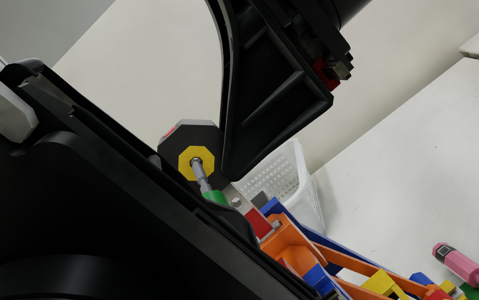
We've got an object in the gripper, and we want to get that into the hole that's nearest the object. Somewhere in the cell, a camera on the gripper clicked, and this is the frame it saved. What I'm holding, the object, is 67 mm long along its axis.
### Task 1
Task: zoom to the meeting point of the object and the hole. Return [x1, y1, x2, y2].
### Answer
[160, 120, 260, 220]
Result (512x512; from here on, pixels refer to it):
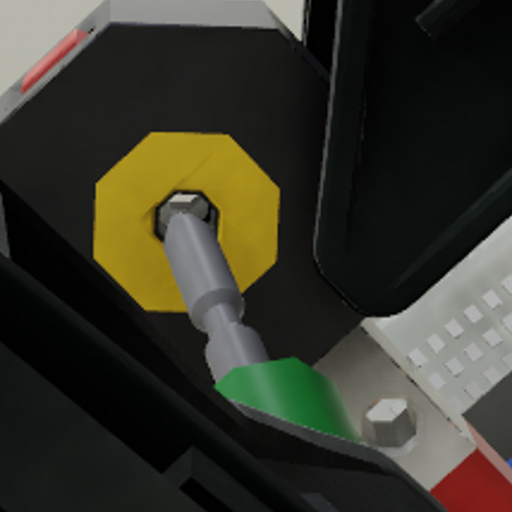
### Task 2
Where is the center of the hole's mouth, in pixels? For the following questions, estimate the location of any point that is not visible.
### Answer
(186, 222)
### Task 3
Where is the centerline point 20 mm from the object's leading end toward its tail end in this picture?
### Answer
(227, 333)
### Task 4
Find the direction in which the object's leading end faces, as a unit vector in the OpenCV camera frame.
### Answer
[-0.33, -0.56, 0.76]
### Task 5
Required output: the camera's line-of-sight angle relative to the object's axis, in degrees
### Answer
40
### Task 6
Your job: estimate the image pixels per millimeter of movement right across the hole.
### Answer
8.3
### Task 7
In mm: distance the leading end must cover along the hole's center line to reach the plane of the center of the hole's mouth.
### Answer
Unclear from nearly end-on: roughly 0 to 20 mm. A side view would settle it.
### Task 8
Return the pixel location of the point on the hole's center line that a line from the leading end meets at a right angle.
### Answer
(192, 254)
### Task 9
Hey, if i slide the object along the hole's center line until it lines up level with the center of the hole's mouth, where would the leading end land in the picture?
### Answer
(176, 190)
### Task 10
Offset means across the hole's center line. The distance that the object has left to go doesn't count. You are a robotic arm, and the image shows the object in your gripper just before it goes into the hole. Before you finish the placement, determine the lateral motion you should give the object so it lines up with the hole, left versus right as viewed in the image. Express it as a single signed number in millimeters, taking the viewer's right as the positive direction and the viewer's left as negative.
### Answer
+1.2 mm
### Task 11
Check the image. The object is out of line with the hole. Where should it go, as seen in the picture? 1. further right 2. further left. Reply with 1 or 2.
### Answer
1
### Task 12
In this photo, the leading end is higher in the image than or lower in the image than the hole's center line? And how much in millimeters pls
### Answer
4.0 mm higher
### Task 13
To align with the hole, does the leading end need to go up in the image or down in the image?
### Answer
down
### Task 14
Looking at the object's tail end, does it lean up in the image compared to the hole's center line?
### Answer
no
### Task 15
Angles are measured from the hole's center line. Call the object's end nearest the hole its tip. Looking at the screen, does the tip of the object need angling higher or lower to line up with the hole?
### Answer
Lower
